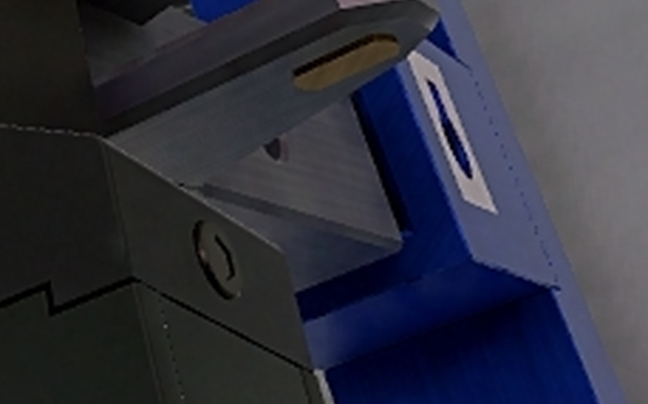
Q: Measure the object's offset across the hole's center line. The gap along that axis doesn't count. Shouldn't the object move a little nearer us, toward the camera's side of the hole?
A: No
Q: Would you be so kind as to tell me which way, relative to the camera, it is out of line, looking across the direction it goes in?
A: Toward the camera
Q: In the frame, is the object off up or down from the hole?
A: down
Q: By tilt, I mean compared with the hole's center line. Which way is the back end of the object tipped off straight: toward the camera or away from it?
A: The back end is tipped away from the camera.
